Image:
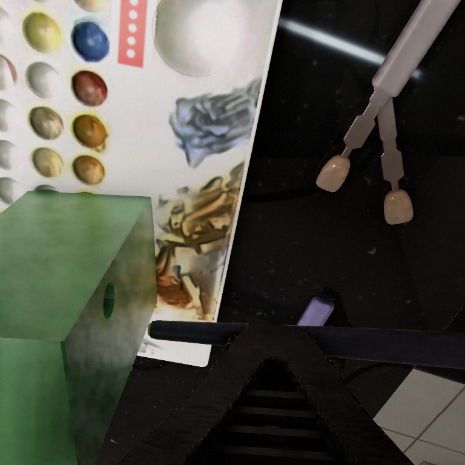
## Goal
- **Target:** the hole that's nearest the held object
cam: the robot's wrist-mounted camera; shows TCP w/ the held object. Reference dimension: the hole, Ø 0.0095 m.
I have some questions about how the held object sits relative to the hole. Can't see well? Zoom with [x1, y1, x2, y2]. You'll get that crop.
[80, 250, 260, 430]
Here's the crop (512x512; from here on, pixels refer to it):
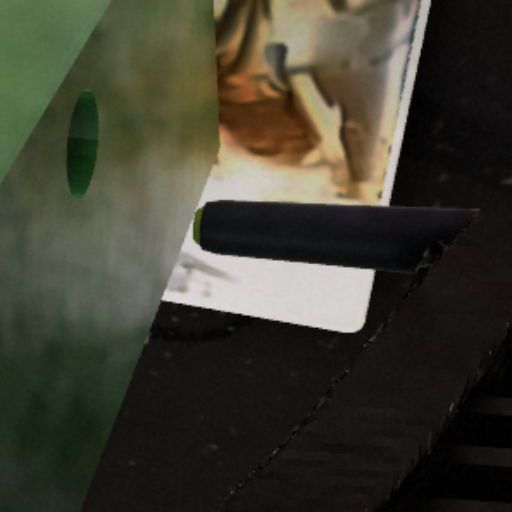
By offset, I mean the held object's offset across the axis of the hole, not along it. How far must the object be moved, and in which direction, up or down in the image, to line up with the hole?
6.6 mm up
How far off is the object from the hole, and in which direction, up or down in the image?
6.6 mm down
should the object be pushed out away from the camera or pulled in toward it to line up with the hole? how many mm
pulled in toward the camera, 7.5 mm
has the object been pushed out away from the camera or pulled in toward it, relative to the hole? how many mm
pushed out away from the camera, 7.5 mm
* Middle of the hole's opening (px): [83, 144]
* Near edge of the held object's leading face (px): [190, 225]
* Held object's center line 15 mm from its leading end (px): [358, 236]
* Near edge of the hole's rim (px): [67, 141]
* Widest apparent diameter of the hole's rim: 109 px
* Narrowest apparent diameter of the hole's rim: 30 px
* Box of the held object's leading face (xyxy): [190, 199, 202, 251]
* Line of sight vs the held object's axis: 78°
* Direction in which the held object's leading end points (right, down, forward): [-1.00, -0.05, 0.07]
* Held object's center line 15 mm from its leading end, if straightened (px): [359, 235]
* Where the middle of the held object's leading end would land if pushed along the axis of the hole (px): [98, 219]
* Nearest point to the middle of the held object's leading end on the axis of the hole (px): [185, 150]
